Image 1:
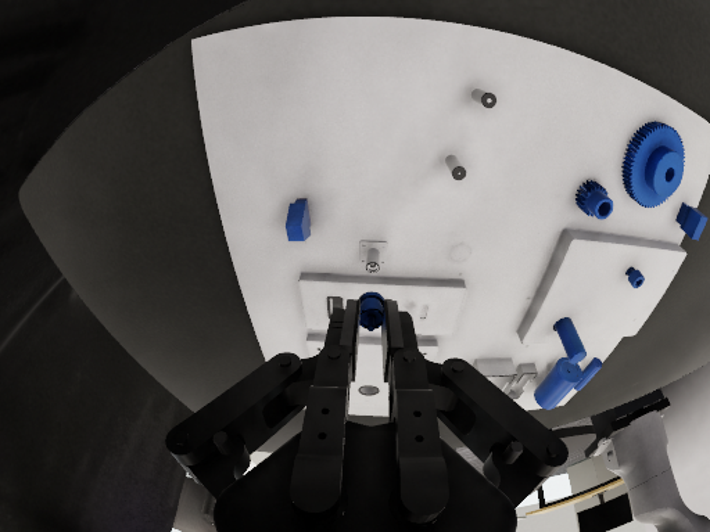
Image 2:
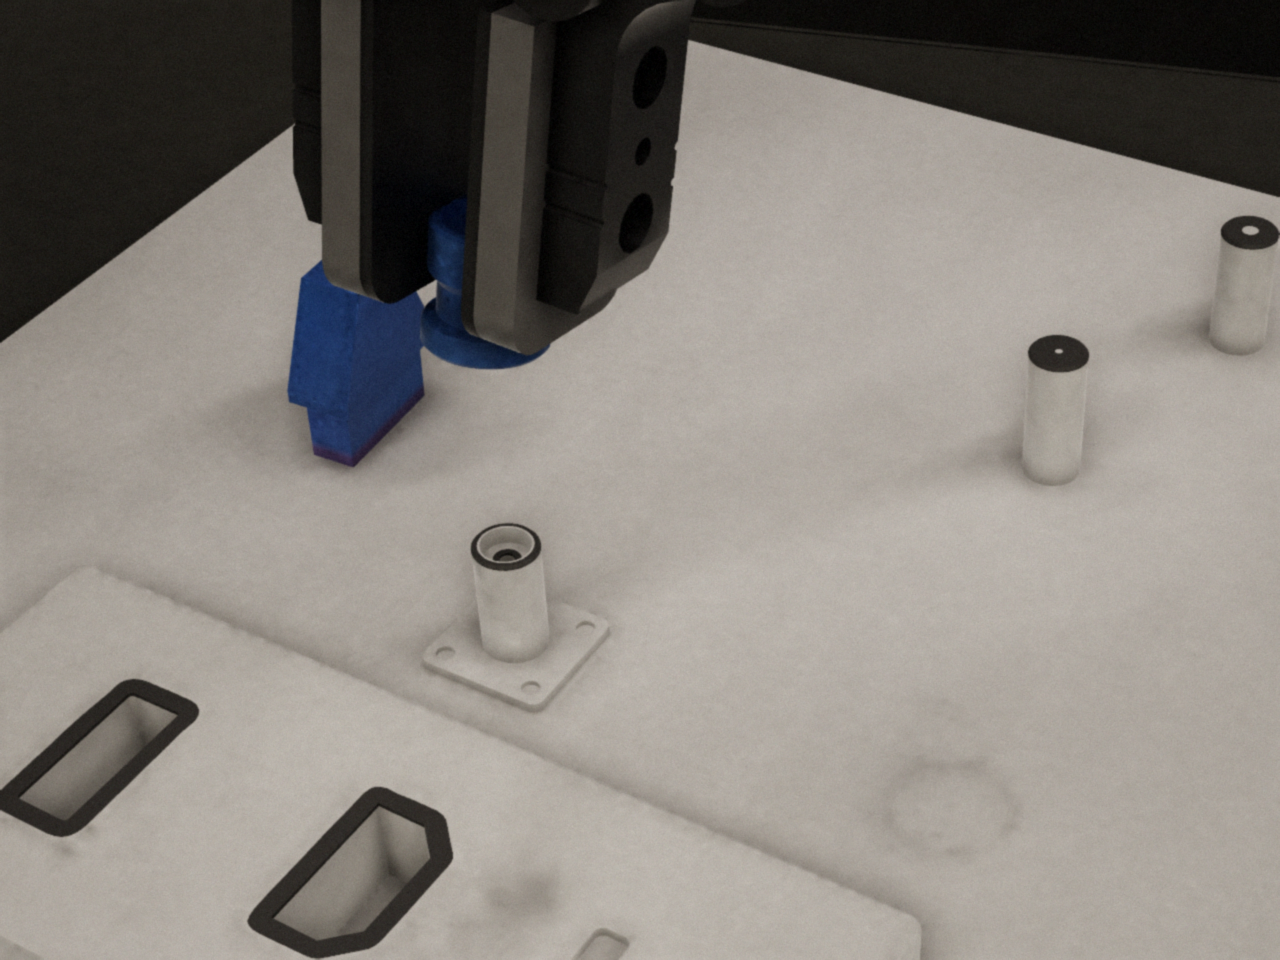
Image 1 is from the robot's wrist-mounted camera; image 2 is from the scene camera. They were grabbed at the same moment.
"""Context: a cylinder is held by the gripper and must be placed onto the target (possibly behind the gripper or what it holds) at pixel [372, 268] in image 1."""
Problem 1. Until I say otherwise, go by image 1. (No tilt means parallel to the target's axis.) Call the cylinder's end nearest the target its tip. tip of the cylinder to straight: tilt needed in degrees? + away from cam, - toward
-9.9°

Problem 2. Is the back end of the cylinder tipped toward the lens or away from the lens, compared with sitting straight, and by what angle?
Toward the lens, 9.9°

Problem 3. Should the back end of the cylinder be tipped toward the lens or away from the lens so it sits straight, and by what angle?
Away from the lens, 9.9°
